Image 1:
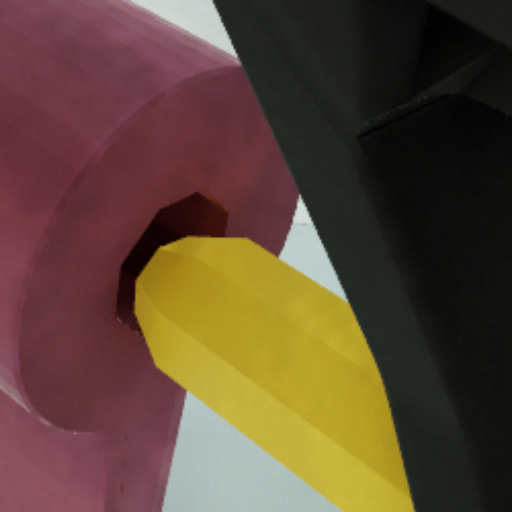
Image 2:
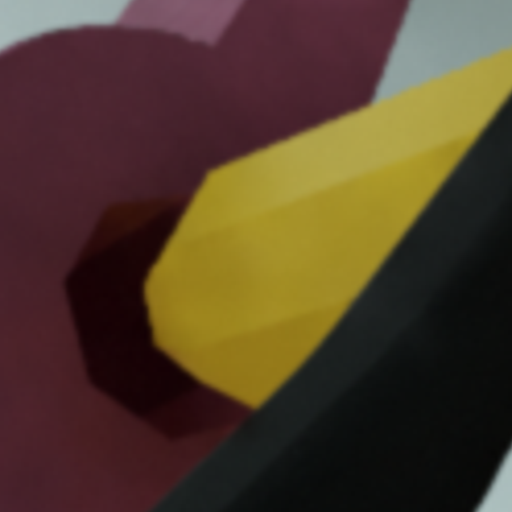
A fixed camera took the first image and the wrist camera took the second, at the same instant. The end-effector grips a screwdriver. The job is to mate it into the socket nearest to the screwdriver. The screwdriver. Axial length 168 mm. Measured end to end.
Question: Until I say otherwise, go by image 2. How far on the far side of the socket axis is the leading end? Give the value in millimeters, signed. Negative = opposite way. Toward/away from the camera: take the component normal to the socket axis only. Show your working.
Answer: Image 2: leading end at x=207, y=304, socket at x=180, y=312
Image 1: leading end at x=170, y=280, socket at x=173, y=264
Let g be the gap along the axis, d the offset away from image 2's camera, and s the offset downward in image 2
s ≈ 0.5 mm
In image 2 it looks 2.1 mm out along the axis: 0.6 g + 0.8 d = 2.1
In image 1 it looks 0.8 mm out along the axis: 0.86 g + 0.12 d - 0.5 s = 0.8
Solving: g = 1.0 mm, d = 1.9 mm
Final answer: 1.9
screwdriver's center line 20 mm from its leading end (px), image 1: x=286, y=362
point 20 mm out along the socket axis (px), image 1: x=297, y=347
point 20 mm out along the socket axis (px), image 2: x=332, y=226
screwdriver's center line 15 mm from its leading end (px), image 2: x=327, y=263
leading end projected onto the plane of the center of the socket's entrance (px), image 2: x=200, y=308
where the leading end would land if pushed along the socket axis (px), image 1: x=164, y=277
